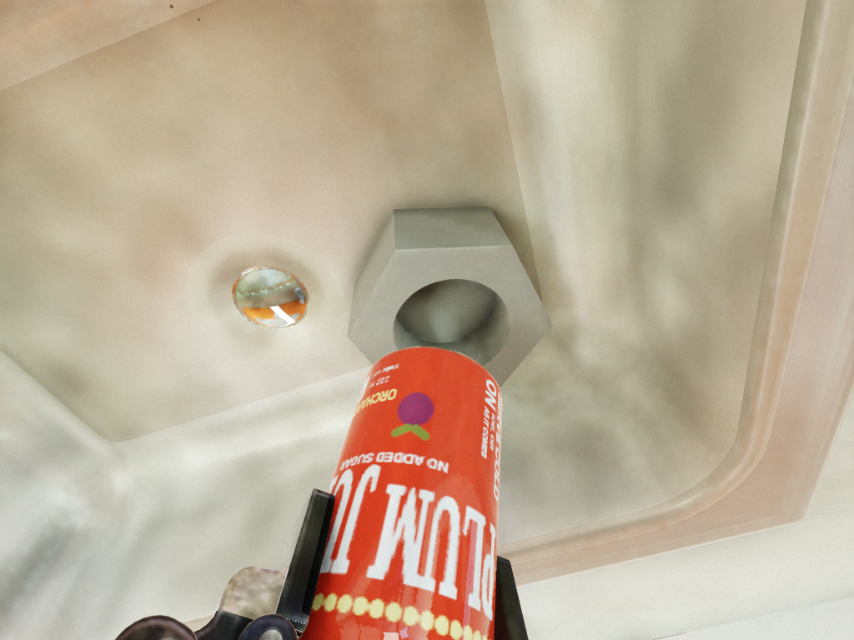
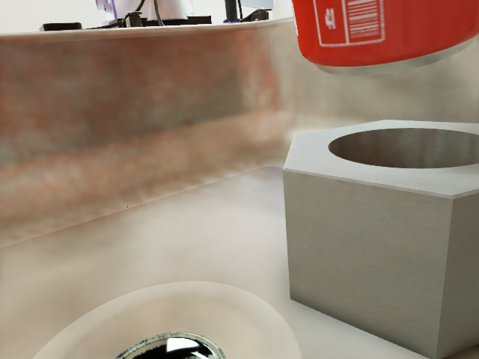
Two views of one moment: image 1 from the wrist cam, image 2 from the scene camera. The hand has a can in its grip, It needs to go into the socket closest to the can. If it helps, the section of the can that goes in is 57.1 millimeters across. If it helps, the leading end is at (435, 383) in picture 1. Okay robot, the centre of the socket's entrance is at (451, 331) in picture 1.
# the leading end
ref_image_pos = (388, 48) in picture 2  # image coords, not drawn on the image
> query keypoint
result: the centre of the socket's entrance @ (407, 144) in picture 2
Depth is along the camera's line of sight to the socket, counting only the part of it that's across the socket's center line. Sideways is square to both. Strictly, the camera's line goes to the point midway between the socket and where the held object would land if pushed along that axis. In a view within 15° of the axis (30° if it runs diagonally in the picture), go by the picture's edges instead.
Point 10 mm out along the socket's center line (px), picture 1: (454, 343)
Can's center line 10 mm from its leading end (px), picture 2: (387, 16)
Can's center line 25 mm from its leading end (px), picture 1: (425, 435)
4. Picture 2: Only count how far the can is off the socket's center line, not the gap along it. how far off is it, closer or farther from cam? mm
closer, 9.0 mm
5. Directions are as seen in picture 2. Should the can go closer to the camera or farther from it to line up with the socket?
Farther
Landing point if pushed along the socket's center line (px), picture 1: (428, 335)
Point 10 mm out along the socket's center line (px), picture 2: (409, 118)
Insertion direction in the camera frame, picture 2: [0.10, 0.94, 0.33]
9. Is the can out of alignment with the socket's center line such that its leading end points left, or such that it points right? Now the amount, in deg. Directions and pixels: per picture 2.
4 degrees right
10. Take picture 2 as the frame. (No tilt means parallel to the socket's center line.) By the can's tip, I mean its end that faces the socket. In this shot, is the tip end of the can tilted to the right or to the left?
It's tilted to the right.
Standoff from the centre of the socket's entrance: 35.1 mm
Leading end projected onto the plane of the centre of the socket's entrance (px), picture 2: (384, 150)
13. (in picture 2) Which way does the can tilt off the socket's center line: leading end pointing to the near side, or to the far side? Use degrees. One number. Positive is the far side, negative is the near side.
16
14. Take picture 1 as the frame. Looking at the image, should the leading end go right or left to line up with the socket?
Right
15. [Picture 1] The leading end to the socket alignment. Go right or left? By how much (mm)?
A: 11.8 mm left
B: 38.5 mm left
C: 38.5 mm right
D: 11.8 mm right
D
